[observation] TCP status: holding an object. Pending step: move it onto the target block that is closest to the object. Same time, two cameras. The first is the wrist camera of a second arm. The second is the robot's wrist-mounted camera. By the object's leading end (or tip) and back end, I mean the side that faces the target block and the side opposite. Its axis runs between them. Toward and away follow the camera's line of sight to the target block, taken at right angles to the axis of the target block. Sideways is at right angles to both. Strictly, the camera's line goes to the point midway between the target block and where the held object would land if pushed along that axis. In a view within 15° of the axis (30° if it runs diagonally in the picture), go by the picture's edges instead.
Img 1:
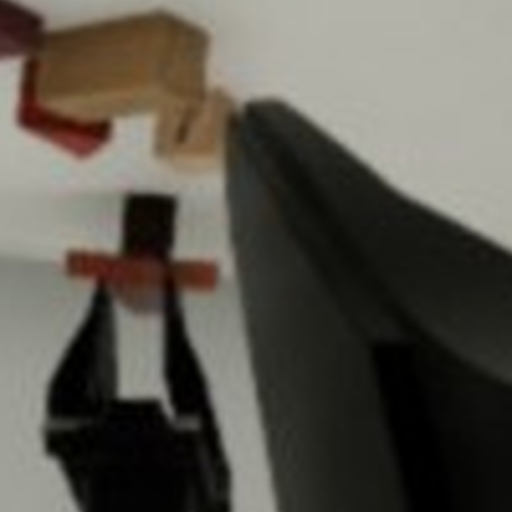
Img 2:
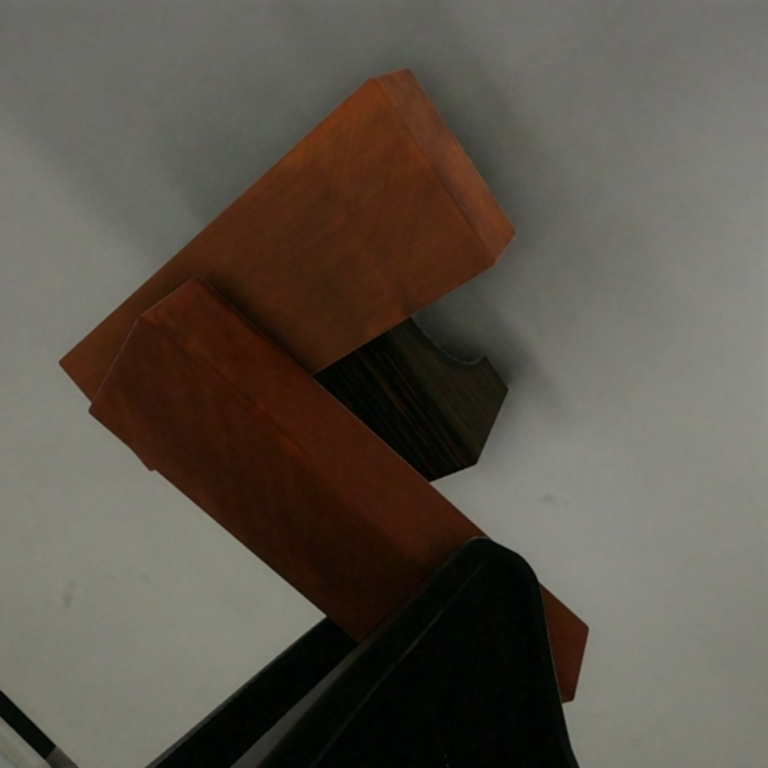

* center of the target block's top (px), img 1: [146, 250]
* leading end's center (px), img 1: [143, 275]
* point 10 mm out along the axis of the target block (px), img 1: [145, 267]
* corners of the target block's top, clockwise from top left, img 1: [121, 242], [174, 247], [171, 257], [119, 253]
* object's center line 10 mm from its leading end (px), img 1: [143, 292]
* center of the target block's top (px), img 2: [370, 424]
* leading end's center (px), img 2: [357, 491]
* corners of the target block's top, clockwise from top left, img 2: [268, 384], [375, 321], [479, 466], [365, 510]
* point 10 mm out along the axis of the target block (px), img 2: [349, 453]
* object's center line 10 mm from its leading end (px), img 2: [331, 531]
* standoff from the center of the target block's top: 15 mm
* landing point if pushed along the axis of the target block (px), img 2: [387, 443]
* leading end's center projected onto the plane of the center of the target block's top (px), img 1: [145, 248]
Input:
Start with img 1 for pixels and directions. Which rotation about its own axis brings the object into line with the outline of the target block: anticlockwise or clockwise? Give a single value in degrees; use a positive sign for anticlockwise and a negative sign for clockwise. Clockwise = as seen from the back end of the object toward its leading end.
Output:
-13
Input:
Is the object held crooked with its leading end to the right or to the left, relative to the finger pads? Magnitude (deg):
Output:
Unclear from this view: somewhere between 9° left and 38° right. A closer look or another angle would help.
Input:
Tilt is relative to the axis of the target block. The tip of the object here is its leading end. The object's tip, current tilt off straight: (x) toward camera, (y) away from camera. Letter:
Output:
y
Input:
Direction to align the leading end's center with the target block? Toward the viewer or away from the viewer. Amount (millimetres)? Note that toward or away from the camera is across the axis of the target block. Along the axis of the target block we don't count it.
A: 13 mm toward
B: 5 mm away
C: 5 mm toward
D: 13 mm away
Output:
B
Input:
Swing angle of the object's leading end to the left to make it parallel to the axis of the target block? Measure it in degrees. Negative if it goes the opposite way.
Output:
-5
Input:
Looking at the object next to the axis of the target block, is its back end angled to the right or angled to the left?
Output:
right
